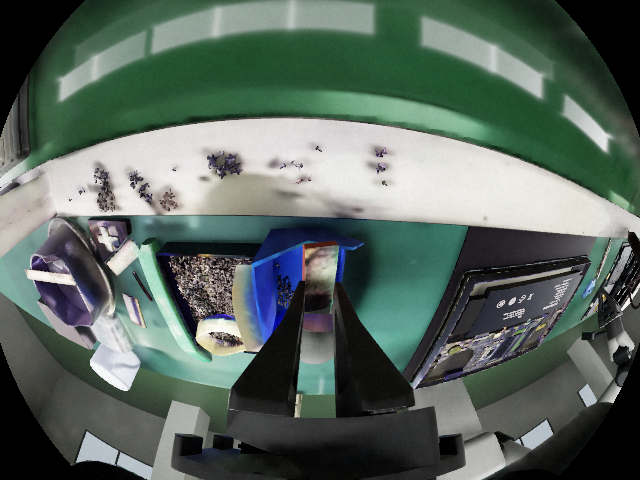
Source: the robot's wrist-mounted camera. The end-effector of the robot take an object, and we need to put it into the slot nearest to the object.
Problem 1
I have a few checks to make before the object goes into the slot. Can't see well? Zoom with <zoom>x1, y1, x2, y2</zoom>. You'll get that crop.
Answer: <zoom>240, 220, 350, 330</zoom>
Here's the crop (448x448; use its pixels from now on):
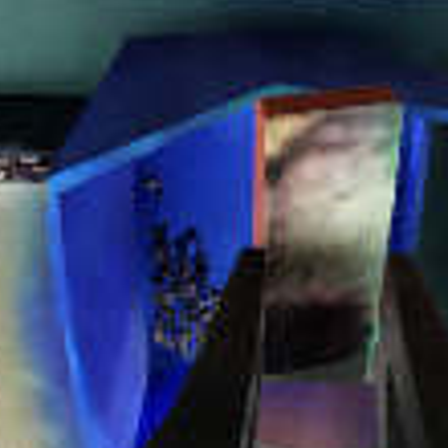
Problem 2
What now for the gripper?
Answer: Roll the object 14.8 degrees clockwise, as seen from its back end. Then guide it straight in.
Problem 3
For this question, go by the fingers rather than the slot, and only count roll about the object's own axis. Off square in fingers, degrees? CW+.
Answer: -16.8°
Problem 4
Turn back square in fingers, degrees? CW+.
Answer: +16.8°
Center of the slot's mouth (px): (313, 366)
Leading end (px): (313, 355)
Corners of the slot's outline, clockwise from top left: (251, 349), (372, 351), (376, 382), (251, 380)
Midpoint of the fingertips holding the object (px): (324, 272)
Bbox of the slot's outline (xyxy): [251, 349, 376, 382]
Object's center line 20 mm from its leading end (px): (320, 260)
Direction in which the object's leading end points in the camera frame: [-0.05, 0.87, 0.49]
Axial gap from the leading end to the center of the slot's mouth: 0.0022 m
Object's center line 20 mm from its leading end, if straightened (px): (322, 258)
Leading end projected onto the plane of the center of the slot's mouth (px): (312, 365)
